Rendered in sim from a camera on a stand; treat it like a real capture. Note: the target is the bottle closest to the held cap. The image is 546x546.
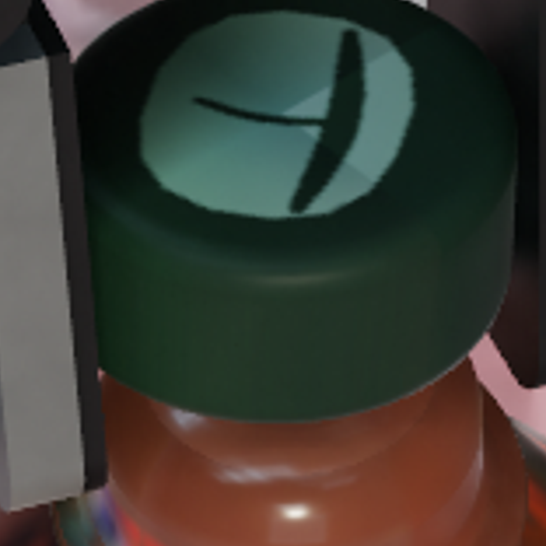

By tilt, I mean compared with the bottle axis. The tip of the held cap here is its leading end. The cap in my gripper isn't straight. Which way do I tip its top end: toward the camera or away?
Toward the camera.

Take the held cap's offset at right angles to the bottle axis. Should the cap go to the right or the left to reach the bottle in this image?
The right

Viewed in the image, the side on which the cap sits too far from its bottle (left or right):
Left

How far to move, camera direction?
5 mm toward the camera.

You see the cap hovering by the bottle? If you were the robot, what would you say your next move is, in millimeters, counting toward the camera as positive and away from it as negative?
+5 mm

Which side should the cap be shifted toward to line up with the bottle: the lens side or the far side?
the lens side
